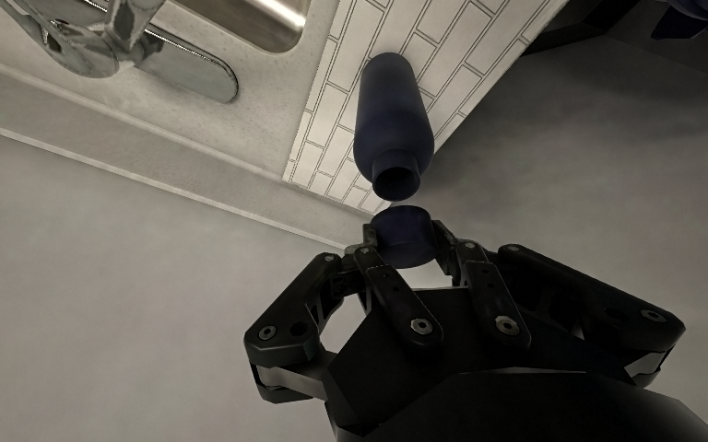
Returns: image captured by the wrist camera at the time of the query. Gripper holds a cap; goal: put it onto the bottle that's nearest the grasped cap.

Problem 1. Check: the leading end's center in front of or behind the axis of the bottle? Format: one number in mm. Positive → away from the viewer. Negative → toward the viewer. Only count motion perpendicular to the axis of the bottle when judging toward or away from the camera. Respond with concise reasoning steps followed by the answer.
Leading end at (399, 222), bottle at (395, 184)
Gap along the axis ≈ 31.7 mm
Pushed straight on, it lands at (396, 192)
Its miss has a component of 7.9 px away from the viewer
Scale that way ≈ 0.97 px/mm
Offset = 7.9 / 0.97 = 8.1 mm
Answer: 8.1
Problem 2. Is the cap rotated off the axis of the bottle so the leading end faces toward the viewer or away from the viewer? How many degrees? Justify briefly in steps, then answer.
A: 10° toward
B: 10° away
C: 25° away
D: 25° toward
If it were straight, the cap would be seen about 49° from end-on
It's seen about 59° from end-on
Its tail end leans 59 - 49 = 10° away from the viewer, so its leading end points toward the viewer
Answer: A
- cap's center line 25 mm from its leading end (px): (404, 254)
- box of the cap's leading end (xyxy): [369, 204, 430, 236]
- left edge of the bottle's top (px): (372, 187)
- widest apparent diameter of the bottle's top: 48 px
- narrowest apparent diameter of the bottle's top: 36 px
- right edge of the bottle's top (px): (420, 181)
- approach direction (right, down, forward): [0.06, -0.75, 0.66]
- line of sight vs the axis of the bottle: 40°
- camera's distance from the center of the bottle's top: 19.1 cm
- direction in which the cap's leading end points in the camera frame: [-0.04, -0.84, 0.54]
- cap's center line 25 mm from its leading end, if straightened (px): (402, 251)
